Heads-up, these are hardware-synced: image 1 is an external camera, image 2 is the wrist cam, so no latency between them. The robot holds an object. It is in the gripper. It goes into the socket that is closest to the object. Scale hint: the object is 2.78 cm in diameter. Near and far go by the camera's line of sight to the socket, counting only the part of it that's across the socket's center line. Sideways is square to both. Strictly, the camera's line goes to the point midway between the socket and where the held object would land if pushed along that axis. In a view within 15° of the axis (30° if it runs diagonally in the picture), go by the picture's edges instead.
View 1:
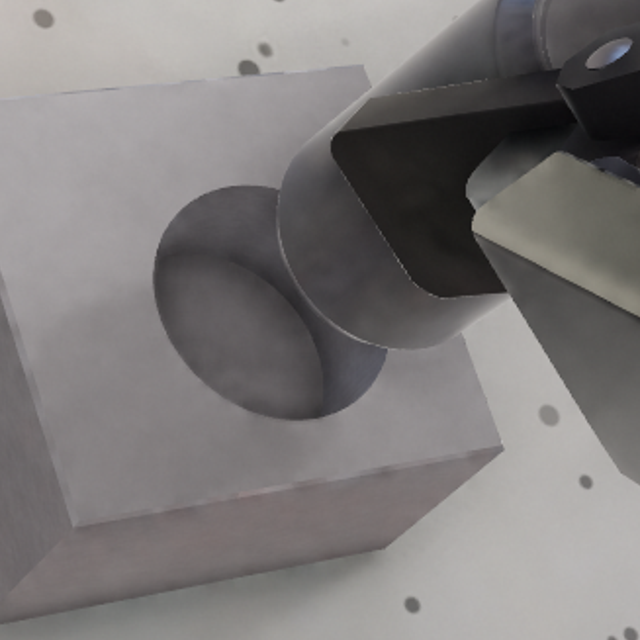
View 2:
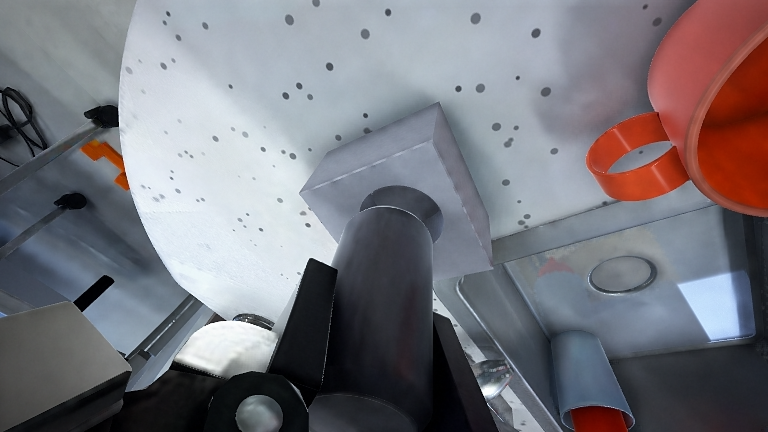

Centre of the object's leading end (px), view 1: [369, 247]
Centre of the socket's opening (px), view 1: [273, 300]
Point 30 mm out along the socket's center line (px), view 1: [386, 184]
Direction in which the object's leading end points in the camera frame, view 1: [-0.49, 0.37, 0.79]
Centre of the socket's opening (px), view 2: [400, 221]
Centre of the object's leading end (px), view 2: [388, 236]
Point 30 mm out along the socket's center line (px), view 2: [384, 286]
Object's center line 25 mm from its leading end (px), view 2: [377, 298]
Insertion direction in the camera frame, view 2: [0.19, -0.61, 0.77]
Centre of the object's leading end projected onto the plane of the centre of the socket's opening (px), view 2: [395, 209]
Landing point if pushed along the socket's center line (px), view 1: [315, 301]
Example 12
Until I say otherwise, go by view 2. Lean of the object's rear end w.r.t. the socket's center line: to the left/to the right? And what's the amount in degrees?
3° right
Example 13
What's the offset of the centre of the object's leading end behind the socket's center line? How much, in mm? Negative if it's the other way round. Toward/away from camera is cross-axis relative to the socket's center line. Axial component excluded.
-5
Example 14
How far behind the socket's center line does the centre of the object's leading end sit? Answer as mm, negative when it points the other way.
-5
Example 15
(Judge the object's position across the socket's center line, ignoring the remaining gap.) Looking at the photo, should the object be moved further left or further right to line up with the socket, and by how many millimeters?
Further right, 3 mm
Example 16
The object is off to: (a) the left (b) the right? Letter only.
a
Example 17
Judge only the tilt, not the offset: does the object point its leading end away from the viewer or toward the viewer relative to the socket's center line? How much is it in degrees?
4° away
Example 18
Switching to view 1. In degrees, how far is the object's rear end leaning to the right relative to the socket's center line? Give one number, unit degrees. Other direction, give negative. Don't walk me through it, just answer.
5
